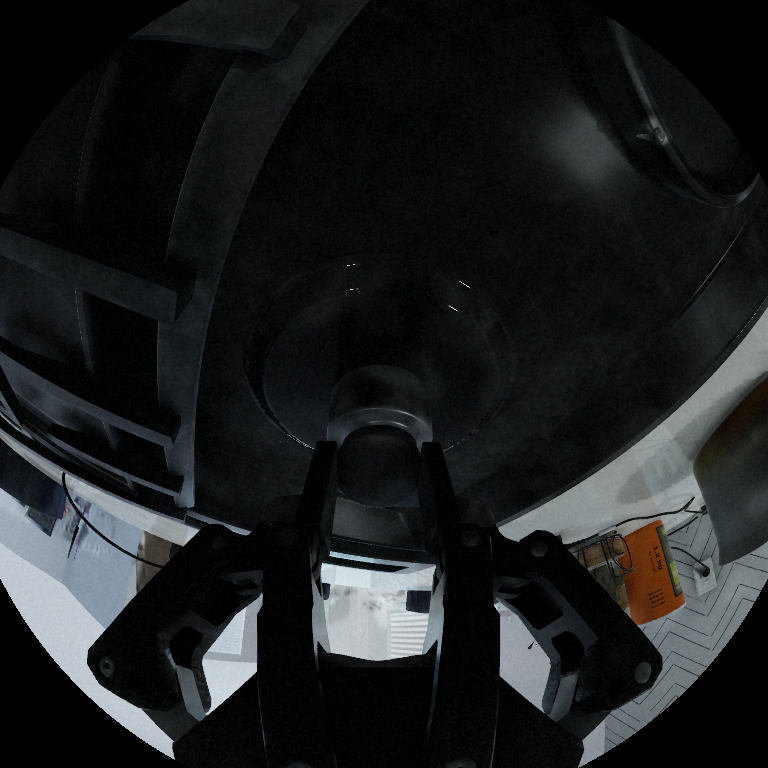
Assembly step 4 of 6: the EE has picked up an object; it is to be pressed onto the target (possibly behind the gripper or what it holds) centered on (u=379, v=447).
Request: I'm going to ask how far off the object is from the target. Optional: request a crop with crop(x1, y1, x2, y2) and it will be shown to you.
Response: crop(290, 400, 430, 540)
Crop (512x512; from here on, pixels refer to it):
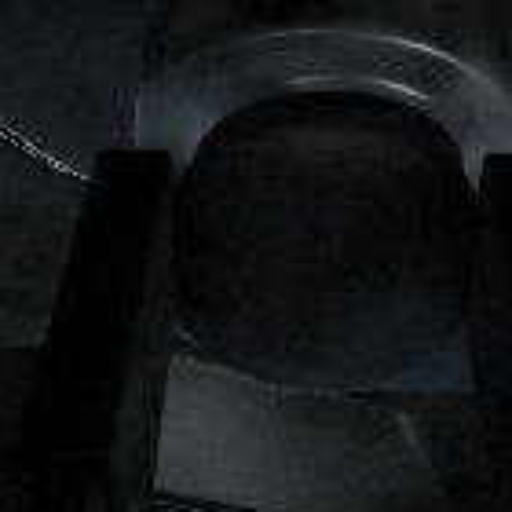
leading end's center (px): (323,242)
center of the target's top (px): (327,174)
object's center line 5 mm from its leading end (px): (323,268)
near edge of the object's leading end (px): (324,98)
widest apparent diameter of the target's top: 287 px
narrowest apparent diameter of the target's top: 160 px
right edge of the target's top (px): (470,174)
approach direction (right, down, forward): [0.00, -0.69, 0.72]
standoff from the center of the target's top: 9.1 mm
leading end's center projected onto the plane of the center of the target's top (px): (324,173)

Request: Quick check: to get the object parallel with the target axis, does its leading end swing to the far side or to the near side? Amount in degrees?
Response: 27 degrees to the near side

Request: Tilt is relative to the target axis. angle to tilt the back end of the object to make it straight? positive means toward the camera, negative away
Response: -27°

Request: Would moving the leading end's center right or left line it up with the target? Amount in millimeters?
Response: 0.3 mm right
